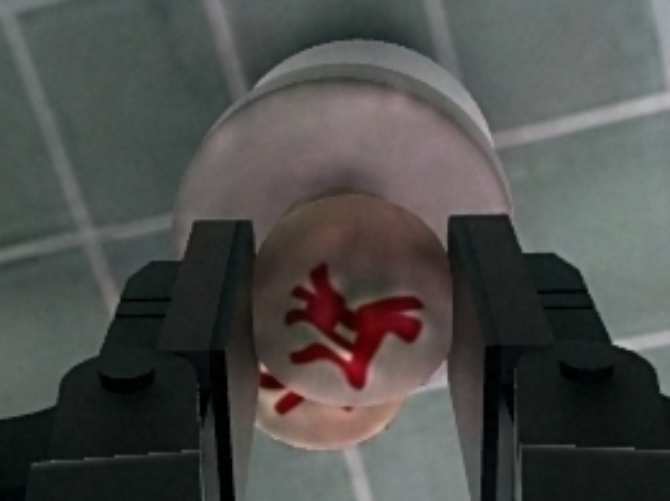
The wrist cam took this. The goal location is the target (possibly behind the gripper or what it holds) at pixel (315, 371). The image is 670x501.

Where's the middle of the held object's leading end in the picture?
(351, 283)
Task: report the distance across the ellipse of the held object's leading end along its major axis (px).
202 px
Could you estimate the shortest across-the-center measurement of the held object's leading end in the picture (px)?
177 px
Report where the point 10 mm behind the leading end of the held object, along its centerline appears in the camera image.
(352, 323)
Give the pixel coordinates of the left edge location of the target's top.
(223, 350)
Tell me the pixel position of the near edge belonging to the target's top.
(334, 286)
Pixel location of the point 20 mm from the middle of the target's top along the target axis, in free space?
(297, 445)
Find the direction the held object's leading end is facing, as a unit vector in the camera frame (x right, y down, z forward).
[0.02, -0.49, 0.87]
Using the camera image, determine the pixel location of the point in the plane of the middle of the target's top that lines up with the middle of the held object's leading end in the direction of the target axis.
(354, 267)
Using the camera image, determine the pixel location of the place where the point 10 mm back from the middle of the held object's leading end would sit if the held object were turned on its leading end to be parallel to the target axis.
(344, 315)
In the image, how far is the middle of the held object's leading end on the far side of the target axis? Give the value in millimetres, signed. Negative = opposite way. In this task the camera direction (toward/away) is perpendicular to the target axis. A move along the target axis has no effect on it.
-15.7
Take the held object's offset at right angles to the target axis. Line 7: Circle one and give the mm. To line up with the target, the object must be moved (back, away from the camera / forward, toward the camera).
Back, away from the camera, 15.7 mm
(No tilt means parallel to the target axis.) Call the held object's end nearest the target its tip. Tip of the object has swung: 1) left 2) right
1
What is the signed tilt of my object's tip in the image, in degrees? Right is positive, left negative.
-7°
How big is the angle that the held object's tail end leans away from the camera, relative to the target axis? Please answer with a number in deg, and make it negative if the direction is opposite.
5
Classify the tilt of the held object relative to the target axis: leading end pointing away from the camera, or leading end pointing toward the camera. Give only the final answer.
Toward
